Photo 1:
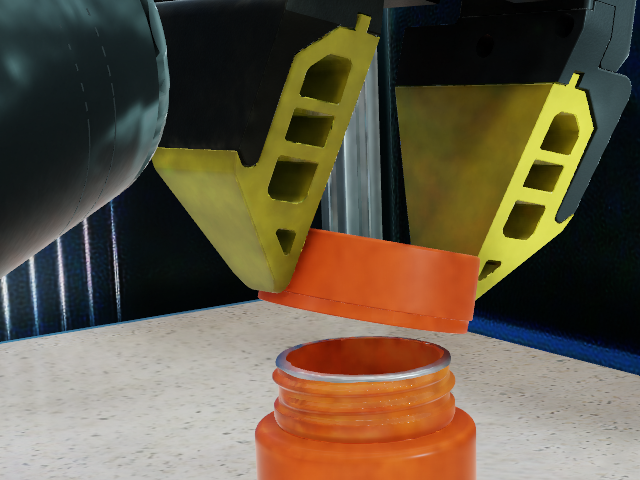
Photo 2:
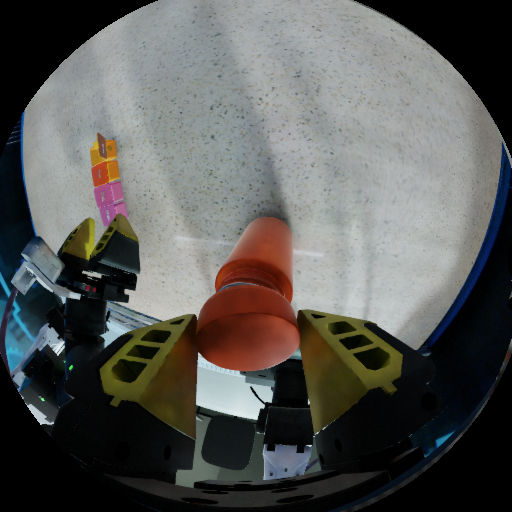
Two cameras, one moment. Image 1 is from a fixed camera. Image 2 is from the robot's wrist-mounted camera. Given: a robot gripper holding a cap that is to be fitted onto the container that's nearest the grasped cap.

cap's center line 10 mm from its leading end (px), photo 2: [247, 335]

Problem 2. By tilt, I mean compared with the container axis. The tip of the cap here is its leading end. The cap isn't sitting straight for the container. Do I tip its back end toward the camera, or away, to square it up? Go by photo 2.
Away

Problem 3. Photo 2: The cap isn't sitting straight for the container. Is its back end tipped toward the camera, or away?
Toward
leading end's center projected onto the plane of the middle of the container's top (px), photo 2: [250, 309]

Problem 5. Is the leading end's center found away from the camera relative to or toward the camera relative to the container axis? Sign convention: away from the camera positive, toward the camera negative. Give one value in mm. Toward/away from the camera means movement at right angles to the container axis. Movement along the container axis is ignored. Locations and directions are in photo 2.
-2.7
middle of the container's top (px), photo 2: [246, 312]
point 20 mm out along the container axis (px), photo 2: [238, 338]
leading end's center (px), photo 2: [246, 320]
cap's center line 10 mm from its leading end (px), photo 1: [369, 273]
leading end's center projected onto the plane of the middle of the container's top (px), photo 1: [363, 352]
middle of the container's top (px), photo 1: [363, 355]
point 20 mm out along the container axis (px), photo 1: [360, 271]
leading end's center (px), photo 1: [361, 315]
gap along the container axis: 8.9 mm
